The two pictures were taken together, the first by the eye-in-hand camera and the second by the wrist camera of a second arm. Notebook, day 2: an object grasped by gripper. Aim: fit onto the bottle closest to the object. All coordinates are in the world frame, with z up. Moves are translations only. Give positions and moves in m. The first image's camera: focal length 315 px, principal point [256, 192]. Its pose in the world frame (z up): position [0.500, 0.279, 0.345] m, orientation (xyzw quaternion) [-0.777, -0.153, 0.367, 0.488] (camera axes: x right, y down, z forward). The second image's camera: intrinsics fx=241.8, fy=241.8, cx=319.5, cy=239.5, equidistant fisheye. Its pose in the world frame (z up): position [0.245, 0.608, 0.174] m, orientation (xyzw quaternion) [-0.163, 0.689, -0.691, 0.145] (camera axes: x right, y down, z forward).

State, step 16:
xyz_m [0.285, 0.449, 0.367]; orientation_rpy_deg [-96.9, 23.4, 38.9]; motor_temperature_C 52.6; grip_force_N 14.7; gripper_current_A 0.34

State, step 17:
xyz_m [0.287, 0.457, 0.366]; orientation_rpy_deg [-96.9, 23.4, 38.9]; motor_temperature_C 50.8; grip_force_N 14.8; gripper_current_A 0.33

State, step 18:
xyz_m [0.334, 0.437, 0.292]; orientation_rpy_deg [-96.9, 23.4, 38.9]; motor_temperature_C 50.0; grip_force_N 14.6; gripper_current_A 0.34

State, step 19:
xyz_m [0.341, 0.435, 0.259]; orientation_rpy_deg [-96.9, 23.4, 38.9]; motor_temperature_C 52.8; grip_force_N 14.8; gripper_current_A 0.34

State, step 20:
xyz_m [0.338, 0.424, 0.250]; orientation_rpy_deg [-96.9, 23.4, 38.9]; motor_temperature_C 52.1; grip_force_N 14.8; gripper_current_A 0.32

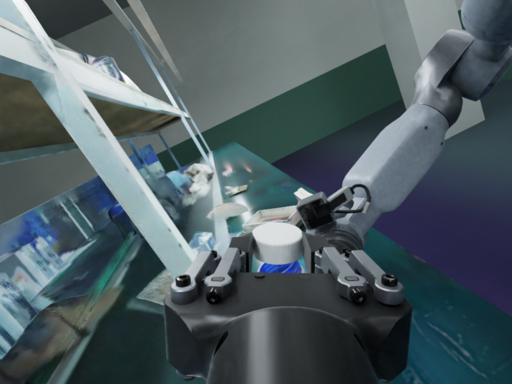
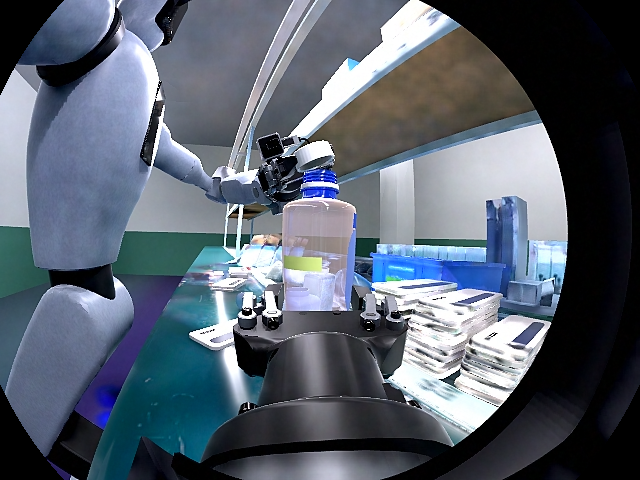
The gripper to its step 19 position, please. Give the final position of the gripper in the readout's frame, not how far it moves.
[0.341, 0.435, 0.259]
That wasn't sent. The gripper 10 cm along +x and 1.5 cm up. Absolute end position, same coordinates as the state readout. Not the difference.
[0.438, 0.424, 0.265]
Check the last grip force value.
14.8 N
